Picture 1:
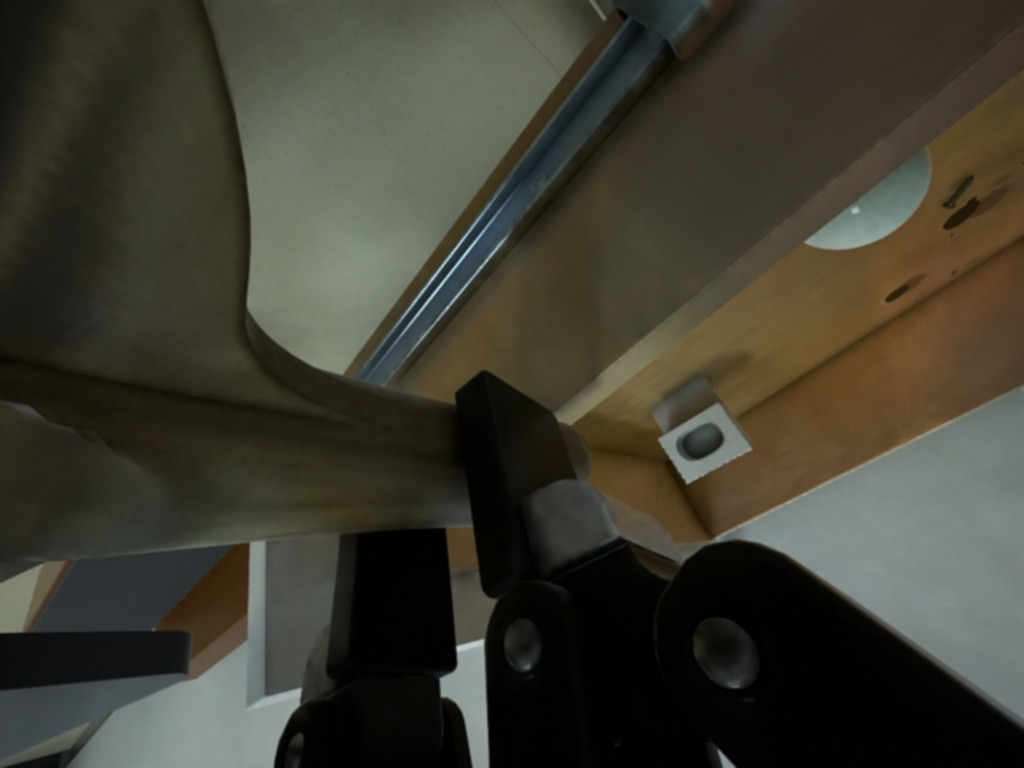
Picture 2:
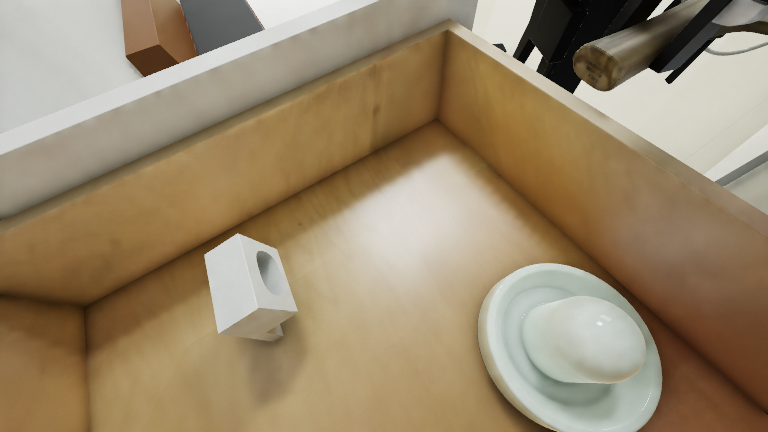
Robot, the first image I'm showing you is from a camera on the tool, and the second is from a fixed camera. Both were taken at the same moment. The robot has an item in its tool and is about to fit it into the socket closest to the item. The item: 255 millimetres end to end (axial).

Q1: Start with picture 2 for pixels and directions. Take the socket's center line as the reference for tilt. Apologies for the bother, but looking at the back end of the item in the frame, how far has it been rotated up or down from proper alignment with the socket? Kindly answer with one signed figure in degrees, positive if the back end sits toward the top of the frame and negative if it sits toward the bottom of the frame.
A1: -7.1°
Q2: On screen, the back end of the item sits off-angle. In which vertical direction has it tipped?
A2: Down
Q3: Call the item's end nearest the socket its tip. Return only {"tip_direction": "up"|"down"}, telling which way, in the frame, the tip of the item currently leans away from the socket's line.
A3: {"tip_direction": "up"}
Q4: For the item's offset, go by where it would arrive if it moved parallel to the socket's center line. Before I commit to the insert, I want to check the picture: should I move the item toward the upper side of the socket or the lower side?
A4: Move it toward the upper side in the picture.
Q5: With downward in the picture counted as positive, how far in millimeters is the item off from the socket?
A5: +1.0 mm
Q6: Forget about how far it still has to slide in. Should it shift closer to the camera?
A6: No
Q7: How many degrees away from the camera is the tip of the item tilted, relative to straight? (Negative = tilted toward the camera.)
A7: -3.0°
